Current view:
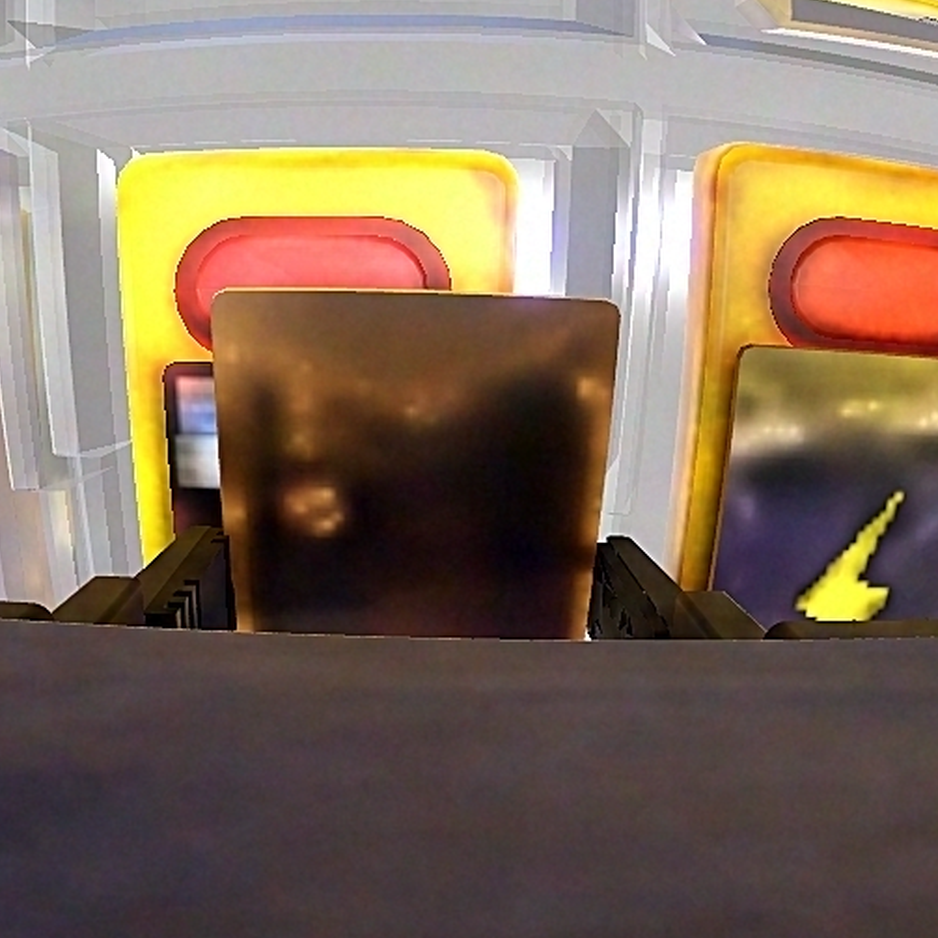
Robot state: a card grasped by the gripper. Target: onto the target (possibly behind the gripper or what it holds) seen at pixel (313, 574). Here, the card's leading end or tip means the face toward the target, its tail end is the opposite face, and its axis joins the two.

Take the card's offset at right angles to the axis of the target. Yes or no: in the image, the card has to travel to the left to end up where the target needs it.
Yes
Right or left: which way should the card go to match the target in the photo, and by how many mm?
Left, 14.4 mm
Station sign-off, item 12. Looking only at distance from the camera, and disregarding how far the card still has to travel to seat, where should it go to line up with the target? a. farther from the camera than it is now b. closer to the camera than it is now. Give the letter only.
a
